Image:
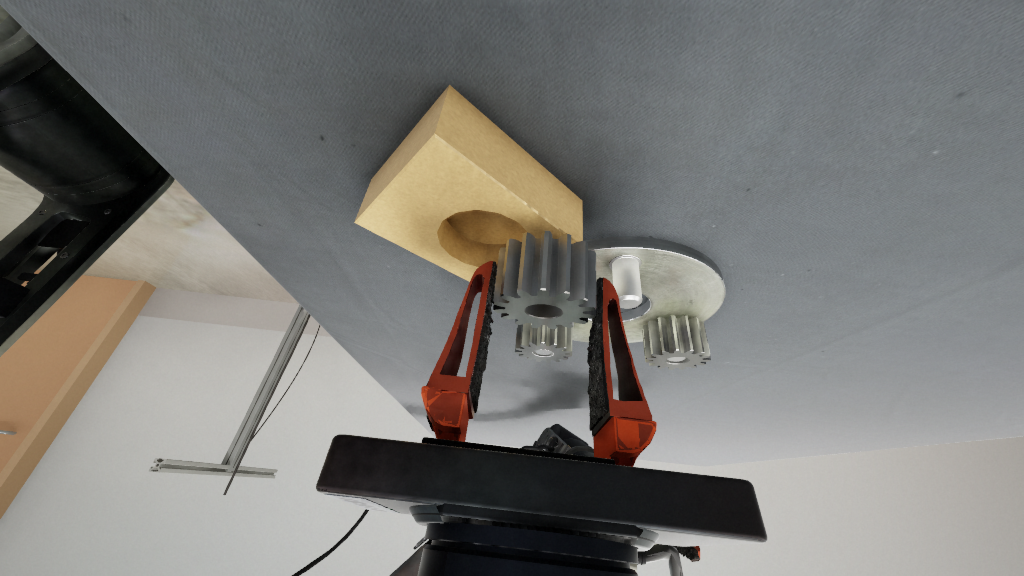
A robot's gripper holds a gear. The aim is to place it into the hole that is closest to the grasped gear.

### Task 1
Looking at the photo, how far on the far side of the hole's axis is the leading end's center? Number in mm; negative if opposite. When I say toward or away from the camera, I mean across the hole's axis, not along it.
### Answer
-3.0
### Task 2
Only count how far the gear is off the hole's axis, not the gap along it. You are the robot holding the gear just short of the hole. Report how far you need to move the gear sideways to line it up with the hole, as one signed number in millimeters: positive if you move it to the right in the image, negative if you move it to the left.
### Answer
-28.3 mm
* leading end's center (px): [546, 258]
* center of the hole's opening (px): [484, 242]
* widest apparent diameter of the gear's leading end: 97 px
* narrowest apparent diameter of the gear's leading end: 50 px
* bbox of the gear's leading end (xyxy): [499, 230, 596, 280]
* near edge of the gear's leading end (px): [554, 230]
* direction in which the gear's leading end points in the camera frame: [0.09, -0.90, 0.43]
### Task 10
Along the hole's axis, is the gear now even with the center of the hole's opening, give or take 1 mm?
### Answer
no
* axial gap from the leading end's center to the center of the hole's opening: 7.0 mm
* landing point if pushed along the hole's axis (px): [547, 245]
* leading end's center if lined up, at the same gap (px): [482, 255]
